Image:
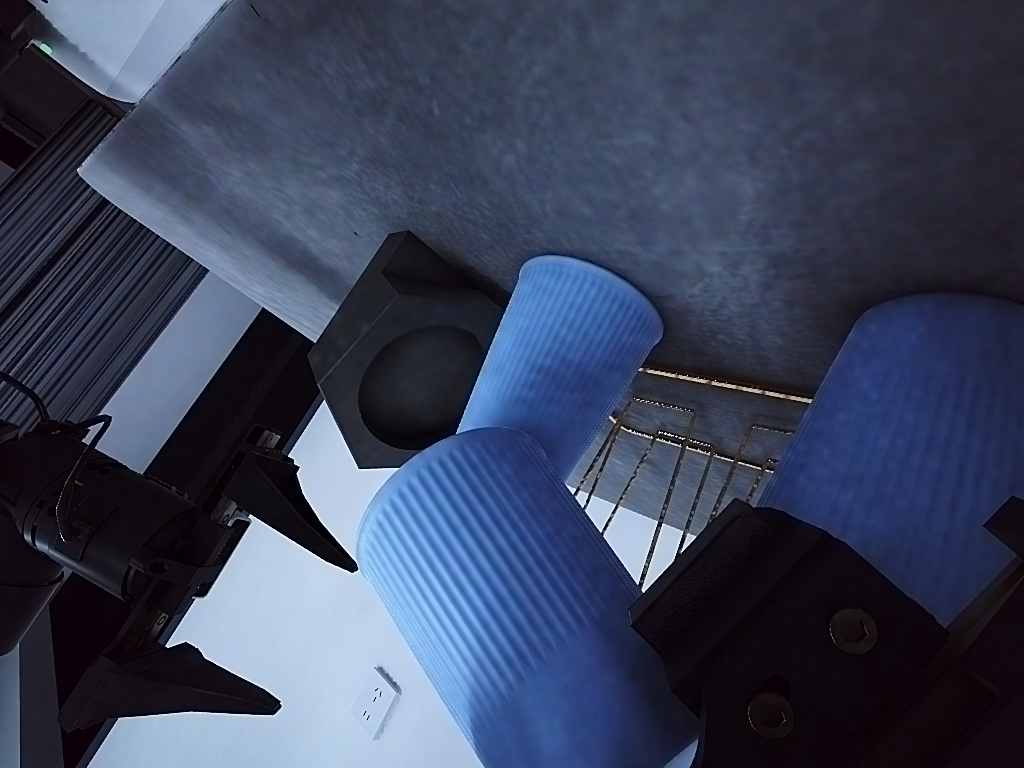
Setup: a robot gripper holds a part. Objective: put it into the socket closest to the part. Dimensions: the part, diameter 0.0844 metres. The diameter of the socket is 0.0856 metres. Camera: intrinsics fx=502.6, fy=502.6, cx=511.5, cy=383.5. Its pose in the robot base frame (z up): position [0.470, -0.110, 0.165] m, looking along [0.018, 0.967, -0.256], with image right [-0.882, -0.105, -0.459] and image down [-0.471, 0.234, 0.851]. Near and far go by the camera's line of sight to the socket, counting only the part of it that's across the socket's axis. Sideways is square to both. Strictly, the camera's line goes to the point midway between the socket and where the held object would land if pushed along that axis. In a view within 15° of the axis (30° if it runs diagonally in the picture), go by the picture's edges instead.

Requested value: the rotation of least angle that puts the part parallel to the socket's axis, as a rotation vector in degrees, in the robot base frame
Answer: [0, 2, 4]

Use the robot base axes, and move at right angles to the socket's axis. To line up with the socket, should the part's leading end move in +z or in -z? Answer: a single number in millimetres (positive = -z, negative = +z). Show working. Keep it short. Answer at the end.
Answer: Move right ≈ 19.5 mm, along [-0.48, -0.04, -0.87]
Move away from the camera ≈ 20.9 mm, along [-0.60, 0.74, 0.30]
z: 19.5 × -0.87 + 20.9 × 0.3 = -10.7 mm
=> 10.7

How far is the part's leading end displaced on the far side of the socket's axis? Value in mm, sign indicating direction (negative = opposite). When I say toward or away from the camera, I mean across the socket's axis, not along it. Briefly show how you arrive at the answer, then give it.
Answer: Leading end at (460, 514), socket at (430, 391)
Gap along the axis ≈ 112.3 mm
Pushed straight in, it lands at (385, 383)
Its miss has a component of 29.8 px towards the camera
Scale that way ≈ 1.43 px/mm
Offset = 29.8 / 1.43 = 20.8 mm
=> -20.8

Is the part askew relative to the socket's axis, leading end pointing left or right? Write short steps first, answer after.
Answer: Leading end at (460, 514)
50 mm back along its center line: (527, 615)
If it were straight, that would be at (518, 616)
The difference has a component of 8.2 px right
At about 3.15 px/mm, that's 8.2 / 3.15 = 2.6 mm
Its back end leans asin(2.6 / 50) = 3° that way, so its leading end points left
=> left

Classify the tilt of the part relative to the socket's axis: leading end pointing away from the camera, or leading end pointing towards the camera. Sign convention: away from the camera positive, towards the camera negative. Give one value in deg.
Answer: -4

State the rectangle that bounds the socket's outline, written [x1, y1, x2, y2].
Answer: [358, 325, 495, 450]

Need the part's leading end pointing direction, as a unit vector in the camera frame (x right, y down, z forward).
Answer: [-0.52, -0.48, 0.71]
